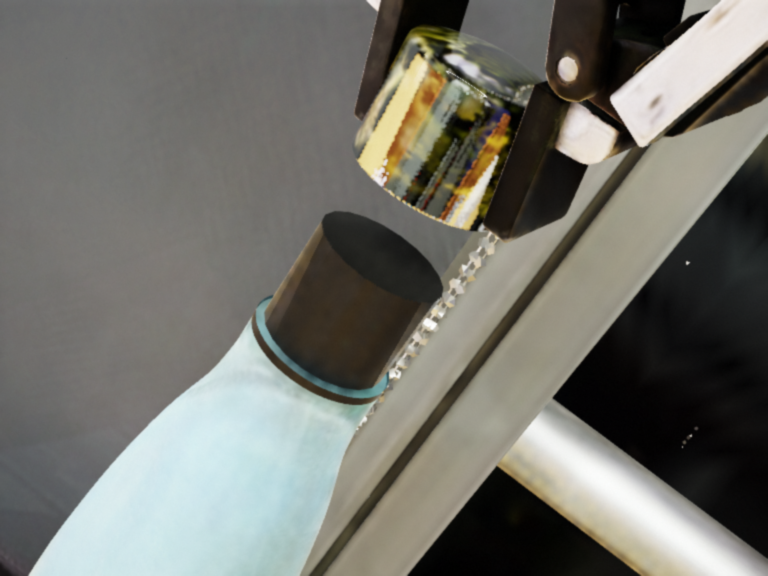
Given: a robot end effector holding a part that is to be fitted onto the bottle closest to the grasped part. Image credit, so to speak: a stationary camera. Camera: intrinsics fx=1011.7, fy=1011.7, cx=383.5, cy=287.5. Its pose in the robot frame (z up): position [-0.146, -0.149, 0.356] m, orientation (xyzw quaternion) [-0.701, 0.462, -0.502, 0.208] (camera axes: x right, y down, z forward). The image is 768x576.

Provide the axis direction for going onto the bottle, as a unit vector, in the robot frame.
[0.00, 0.00, -1.00]
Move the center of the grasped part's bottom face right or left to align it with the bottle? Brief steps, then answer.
Lower end at (427, 181), bottle at (383, 254)
Gap along the axis ≈ 20.9 mm
Pushed straight on, it lands at (380, 252)
Its miss has a component of 4.1 px left
Scale that way ≈ 4.23 px/mm
Offset = 4.1 / 4.23 = 1.0 mm
Answer: Right
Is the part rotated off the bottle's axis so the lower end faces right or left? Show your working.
Lower end at (427, 181)
30 mm back along its center line: (494, 68)
If it were straight, that would be at (501, 70)
The difference has a component of 7.4 px left
At about 4.65 px/mm, that's 7.4 / 4.65 = 1.6 mm
Its back end leans asin(1.6 / 30) = 3° that way, so its lower end points right
Answer: Right
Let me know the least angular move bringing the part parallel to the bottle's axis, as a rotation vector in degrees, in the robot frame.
[3, 2, 0]
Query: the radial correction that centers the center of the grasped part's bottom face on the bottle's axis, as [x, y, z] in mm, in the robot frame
[-0.4, -0.9, 0.0]
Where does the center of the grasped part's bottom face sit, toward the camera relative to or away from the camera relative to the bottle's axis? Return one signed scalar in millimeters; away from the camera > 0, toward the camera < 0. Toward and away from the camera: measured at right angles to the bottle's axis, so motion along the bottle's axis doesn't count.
0.2
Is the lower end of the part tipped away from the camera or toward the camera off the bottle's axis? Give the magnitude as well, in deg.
Away, 3°
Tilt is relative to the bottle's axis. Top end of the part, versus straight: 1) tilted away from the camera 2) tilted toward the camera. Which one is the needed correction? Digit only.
1
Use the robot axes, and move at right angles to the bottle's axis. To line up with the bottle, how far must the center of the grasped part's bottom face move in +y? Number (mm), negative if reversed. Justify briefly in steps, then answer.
Move right ≈ 1.0 mm, along [-0.17, -0.99, 0.00]
Move away from the camera ≈ -0.2 mm, along [0.99, -0.17, 0.00]
y: 1.0 × -0.99 + -0.2 × -0.17 = -1.0 mm
Answer: -1.0
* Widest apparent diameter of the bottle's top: 141 px
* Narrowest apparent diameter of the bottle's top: 54 px
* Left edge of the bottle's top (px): (324, 215)
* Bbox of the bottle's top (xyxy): [321, 210, 444, 302]
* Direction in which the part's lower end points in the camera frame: [-0.46, 0.77, 0.45]
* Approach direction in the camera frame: [-0.51, 0.76, 0.41]
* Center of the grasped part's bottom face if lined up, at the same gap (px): (430, 184)
